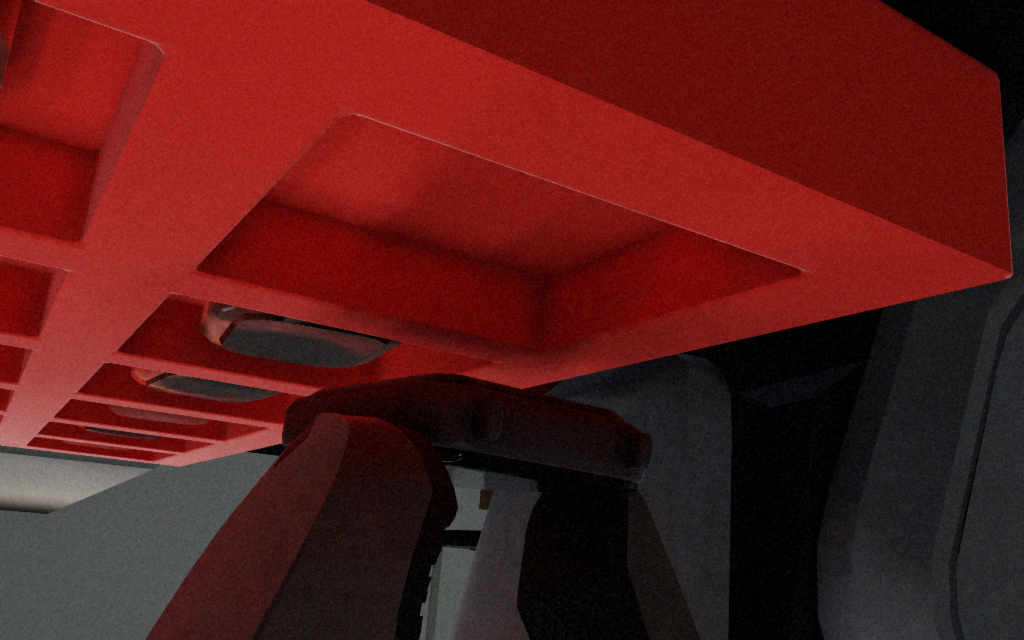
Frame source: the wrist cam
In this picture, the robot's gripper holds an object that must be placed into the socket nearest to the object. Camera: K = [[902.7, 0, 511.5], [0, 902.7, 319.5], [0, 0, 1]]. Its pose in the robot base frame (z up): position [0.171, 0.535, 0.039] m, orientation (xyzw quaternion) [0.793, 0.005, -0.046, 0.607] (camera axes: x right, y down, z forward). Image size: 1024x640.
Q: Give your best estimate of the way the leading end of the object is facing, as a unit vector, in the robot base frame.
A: [0.04, 0.02, -1.00]
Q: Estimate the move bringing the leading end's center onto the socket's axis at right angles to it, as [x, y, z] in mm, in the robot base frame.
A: [2.9, 21.8, 0.0]
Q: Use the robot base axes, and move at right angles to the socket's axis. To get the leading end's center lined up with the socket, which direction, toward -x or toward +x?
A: +x
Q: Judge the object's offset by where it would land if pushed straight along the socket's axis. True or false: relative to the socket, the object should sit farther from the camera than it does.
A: False
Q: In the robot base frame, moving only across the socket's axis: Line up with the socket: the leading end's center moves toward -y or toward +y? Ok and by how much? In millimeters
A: 21.8 mm +y
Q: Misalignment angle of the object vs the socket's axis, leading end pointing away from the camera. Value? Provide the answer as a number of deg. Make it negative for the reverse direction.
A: -2
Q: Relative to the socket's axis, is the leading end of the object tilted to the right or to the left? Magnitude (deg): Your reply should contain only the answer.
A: 2 degrees right
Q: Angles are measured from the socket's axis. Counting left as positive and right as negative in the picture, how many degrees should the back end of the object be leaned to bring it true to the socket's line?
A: -2°
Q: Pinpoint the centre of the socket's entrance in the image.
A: x=476, y=273
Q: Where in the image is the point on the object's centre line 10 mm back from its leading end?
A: x=451, y=471
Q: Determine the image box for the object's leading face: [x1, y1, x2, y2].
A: [303, 361, 641, 419]
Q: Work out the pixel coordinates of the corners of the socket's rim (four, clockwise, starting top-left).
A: x=177, y=269, x=349, y=114, x=823, y=278, x=538, y=351
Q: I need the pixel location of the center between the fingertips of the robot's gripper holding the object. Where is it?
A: x=452, y=428
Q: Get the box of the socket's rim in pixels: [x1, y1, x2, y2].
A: [177, 114, 823, 351]
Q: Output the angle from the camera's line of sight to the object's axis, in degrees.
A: 82
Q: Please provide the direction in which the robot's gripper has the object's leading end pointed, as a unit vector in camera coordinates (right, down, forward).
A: [0.12, -0.97, 0.23]
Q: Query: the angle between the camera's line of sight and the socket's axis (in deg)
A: 72
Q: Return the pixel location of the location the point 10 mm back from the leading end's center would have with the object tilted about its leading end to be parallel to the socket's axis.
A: x=454, y=471
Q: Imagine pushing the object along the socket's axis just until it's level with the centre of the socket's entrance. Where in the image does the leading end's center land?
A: x=468, y=322
